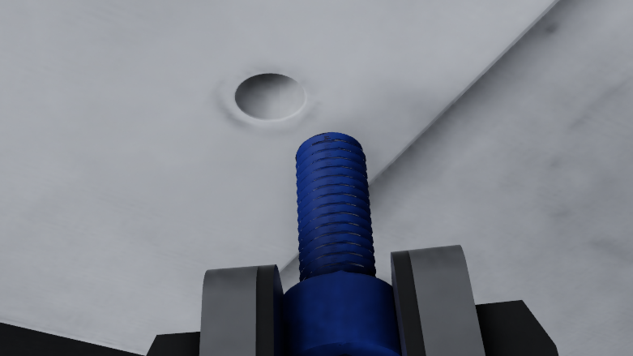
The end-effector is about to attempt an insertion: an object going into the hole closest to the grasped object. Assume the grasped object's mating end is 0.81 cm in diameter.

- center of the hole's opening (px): (270, 98)
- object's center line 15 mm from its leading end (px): (337, 262)
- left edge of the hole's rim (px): (235, 99)
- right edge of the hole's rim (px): (305, 97)
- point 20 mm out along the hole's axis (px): (269, 225)
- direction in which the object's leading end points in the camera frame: [-0.03, -0.76, 0.65]
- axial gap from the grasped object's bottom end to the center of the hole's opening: 13.6 mm
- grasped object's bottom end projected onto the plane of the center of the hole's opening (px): (326, 71)
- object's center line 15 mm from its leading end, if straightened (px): (335, 264)
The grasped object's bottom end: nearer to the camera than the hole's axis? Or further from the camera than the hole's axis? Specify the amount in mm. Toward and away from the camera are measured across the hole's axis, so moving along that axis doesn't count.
nearer, 4.9 mm
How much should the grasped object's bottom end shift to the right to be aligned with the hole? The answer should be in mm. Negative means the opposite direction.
-7.3
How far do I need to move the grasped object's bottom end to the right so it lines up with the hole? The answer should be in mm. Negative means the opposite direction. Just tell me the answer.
-7.3
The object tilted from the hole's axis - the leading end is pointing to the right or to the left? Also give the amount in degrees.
left, 1 deg
